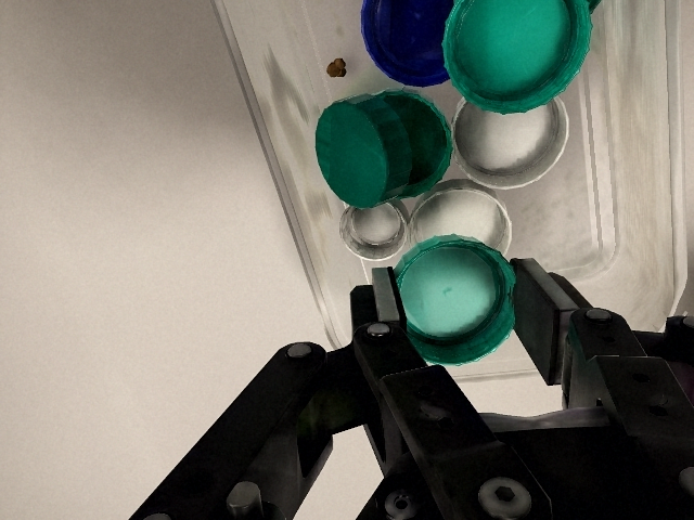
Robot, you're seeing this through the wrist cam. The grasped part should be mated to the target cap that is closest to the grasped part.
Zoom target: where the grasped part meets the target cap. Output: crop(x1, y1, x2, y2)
crop(310, 110, 570, 370)
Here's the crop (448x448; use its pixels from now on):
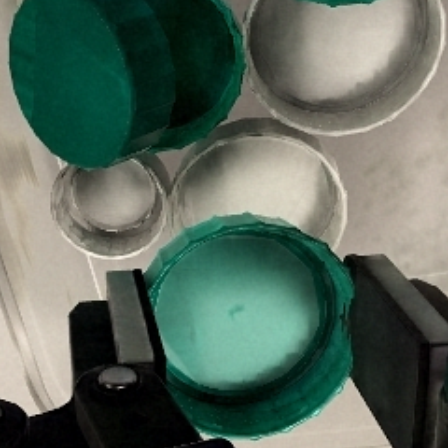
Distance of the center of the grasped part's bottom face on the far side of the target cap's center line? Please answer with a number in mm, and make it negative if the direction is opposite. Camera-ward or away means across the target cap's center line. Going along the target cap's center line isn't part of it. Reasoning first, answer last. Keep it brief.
Leading end at (236,312), target cap at (255,215)
Gap along the axis ≈ 39.7 mm
Pushed straight on, it lands at (238,223)
Its miss has a component of 8.1 px farther from the camera
Scale that way ≈ 4.02 px/mm
Offset = 8.1 / 4.02 = 2.0 mm
Answer: +2.0
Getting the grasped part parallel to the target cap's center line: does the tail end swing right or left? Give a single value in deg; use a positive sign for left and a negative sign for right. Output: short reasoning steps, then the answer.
Leading end at (236,312)
10 mm back along its center line: (247,332)
If it were straight, that would be at (235,341)
The difference has a component of 11.5 px right
At about 5.71 px/mm, that's 11.5 / 5.71 = 2.0 mm
Its tail end leans asin(2.0 / 10) = 12° that way, so its leading end points left
Answer: +12
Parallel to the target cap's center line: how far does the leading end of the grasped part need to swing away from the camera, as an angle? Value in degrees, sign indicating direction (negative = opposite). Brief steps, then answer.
Leading end at (236,312)
10 mm back along its center line: (247,332)
If it were straight, that would be at (235,341)
The difference has a component of 8.5 px closer to the camera
At about 4.76 px/mm, that's 8.5 / 4.76 = 1.8 mm
Its tail end leans asin(1.8 / 10) = 10° that way, so its leading end points farther from the camera
Answer: -10
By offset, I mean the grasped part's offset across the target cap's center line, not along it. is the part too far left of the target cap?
yes
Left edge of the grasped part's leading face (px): (130,318)
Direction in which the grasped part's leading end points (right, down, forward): [-0.01, -0.28, 0.96]
